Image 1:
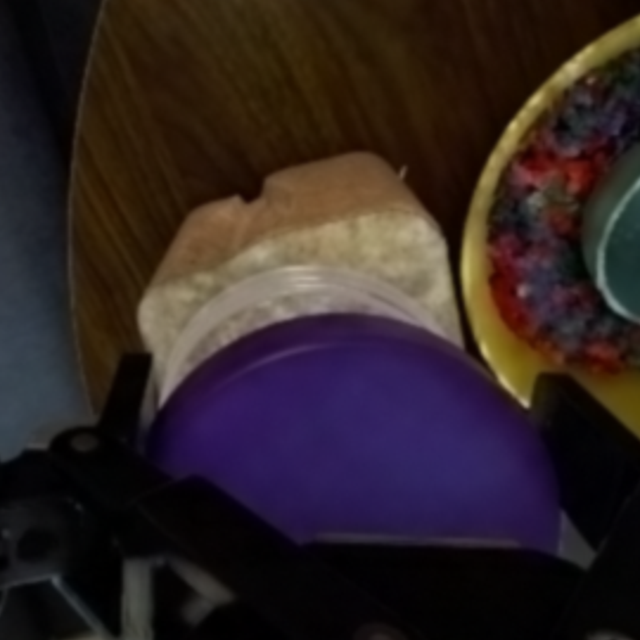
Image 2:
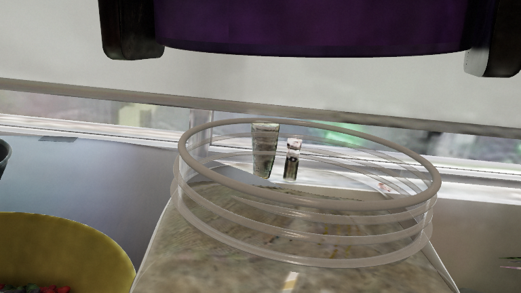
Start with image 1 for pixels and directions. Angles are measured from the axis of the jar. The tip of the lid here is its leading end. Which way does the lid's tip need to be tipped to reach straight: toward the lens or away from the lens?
Toward the lens, by 4°.

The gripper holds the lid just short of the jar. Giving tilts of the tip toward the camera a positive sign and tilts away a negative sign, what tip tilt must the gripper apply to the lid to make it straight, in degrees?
+4°

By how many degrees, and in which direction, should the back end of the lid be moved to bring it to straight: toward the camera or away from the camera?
4°, away from the camera

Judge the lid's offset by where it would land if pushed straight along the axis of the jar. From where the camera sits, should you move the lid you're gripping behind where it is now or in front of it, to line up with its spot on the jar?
Behind

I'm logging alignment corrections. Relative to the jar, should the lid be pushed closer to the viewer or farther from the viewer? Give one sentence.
It should be pushed farther from the viewer.

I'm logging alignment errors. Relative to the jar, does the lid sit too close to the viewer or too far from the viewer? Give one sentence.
It sits too close to the viewer.

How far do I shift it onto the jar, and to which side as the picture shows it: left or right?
3.8 mm to the left

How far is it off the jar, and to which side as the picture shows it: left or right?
3.8 mm to the right

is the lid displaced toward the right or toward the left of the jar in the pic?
toward the right

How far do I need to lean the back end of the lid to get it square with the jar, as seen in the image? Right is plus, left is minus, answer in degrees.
-5°

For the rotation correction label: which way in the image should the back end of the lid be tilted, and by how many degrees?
Left, 5°
